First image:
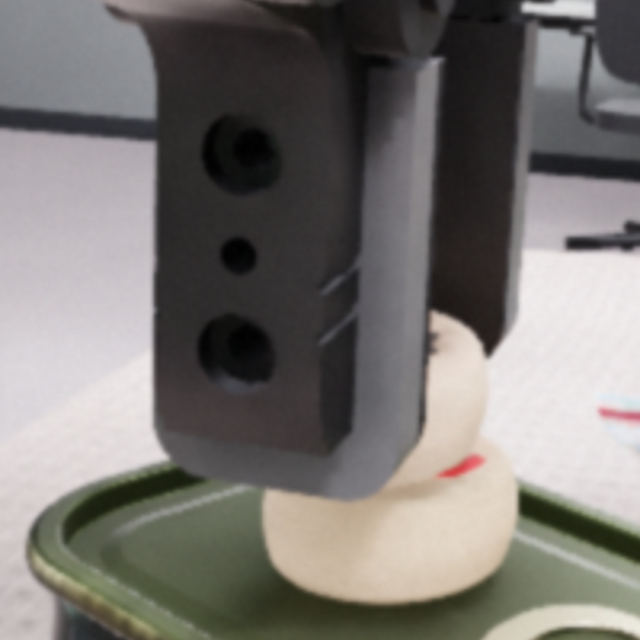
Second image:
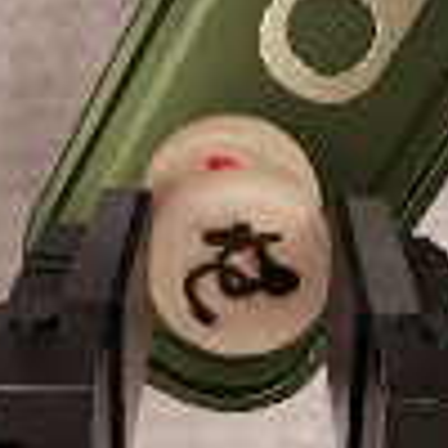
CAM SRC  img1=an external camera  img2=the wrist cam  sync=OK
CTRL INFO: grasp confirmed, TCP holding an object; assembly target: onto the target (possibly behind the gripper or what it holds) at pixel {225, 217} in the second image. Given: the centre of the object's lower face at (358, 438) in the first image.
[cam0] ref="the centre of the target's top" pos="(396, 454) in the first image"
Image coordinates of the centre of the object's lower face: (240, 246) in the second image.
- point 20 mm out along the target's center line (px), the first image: (411, 257)
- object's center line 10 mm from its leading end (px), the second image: (239, 276)
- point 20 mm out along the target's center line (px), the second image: (205, 279)
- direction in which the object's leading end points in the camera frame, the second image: [0.02, -0.36, 0.93]
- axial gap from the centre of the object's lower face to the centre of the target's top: 2 mm
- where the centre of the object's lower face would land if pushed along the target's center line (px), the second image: (241, 241)
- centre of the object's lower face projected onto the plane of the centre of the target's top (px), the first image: (356, 458)

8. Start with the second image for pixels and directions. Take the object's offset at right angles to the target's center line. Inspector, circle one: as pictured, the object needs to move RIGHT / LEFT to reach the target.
Left

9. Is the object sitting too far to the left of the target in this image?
No

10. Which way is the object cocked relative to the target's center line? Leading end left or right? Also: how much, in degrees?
6° left

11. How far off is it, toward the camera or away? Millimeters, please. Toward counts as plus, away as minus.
-3 mm

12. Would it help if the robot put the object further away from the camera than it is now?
No

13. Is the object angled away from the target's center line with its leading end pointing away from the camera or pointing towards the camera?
away

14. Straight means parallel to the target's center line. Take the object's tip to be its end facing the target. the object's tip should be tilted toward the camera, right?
yes

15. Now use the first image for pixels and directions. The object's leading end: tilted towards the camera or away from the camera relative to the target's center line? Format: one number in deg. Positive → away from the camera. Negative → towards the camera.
6
